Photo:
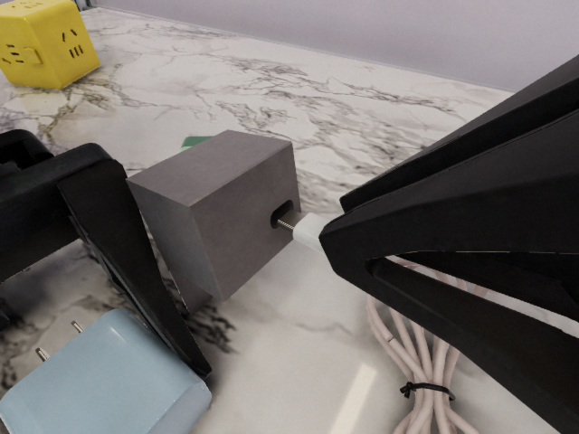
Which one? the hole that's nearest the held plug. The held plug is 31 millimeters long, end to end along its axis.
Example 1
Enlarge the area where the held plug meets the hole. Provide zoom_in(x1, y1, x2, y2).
zoom_in(240, 160, 340, 260)
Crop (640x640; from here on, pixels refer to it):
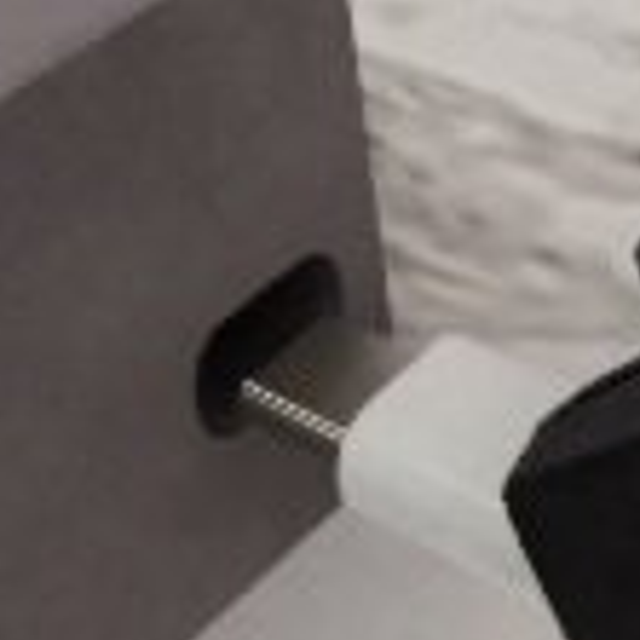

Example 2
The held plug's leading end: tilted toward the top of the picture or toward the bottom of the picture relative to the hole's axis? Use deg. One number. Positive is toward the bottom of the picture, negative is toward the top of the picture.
-4

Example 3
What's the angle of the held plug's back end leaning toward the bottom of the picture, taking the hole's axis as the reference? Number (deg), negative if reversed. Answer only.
4

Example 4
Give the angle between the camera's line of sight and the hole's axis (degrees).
54°

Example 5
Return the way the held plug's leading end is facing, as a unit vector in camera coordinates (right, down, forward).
[-0.79, -0.36, 0.49]

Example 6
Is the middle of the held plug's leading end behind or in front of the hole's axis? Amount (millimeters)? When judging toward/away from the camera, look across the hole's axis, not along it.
0 mm

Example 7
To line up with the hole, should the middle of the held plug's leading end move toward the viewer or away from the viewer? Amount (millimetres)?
0 mm

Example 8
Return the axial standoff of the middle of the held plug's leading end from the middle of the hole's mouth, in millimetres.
1 mm

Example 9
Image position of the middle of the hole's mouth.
[272, 345]

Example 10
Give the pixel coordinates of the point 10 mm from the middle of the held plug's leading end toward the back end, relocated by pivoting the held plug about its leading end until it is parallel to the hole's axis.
[444, 422]

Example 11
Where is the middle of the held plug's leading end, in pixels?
[286, 364]

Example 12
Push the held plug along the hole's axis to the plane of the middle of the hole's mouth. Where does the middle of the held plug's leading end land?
[272, 359]

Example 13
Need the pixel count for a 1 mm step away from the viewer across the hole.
11.5
